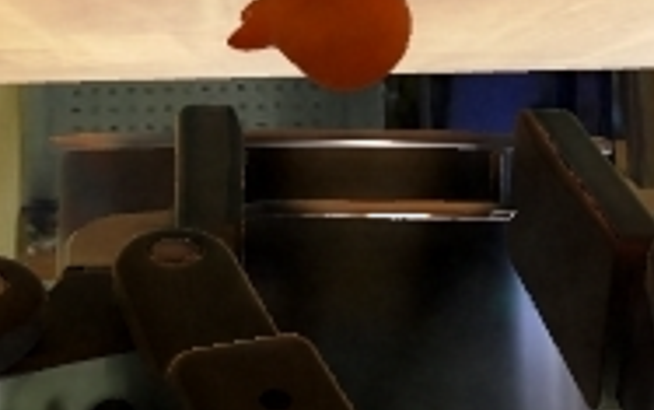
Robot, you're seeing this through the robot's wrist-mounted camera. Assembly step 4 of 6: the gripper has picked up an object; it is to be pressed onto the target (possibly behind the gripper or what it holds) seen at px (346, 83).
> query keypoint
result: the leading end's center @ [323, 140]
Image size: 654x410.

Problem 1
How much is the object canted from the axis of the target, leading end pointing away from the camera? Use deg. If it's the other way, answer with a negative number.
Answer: 0.4

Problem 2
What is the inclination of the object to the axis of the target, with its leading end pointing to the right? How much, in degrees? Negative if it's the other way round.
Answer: 1.3

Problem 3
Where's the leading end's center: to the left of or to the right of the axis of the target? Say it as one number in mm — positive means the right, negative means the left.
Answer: -4.4

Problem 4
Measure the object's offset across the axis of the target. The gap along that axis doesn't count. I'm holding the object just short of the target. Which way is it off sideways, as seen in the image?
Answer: Left.
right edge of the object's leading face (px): [609, 140]
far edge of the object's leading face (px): [326, 149]
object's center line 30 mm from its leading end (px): [326, 321]
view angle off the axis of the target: 85.6°
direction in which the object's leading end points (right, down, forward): [0.00, -0.98, 0.22]
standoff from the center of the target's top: 9.6 mm
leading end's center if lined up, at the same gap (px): [349, 139]
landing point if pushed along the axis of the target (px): [321, 85]
